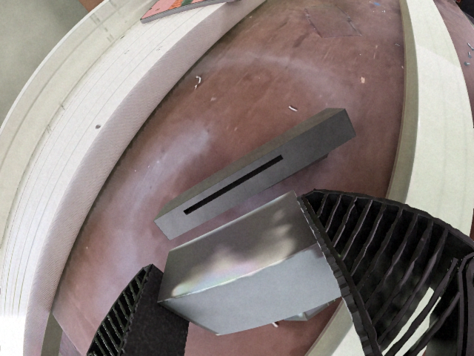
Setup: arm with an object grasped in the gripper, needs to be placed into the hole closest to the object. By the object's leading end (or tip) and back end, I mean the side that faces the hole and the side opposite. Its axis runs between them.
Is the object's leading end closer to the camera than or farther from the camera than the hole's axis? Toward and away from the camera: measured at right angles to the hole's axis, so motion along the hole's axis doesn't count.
farther
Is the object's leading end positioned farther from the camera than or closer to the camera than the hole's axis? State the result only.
farther
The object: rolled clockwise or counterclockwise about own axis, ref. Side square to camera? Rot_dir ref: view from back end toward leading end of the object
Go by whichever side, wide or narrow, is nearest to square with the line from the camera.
counterclockwise
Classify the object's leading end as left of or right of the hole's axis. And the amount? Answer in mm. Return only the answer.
0 mm
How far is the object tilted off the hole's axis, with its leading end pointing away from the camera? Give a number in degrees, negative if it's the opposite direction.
-8
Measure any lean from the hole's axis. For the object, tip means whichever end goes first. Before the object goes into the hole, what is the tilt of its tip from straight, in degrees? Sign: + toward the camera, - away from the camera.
+8°
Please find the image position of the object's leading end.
(225, 226)
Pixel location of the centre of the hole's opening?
(230, 186)
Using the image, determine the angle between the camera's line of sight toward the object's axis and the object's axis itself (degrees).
41°
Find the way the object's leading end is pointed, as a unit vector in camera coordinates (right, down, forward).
[-0.02, -0.46, 0.89]
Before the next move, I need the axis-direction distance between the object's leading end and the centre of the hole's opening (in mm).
28 mm
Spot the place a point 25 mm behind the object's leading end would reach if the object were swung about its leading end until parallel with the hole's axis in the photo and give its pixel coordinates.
(218, 273)
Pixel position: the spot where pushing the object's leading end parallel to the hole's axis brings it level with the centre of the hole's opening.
(229, 196)
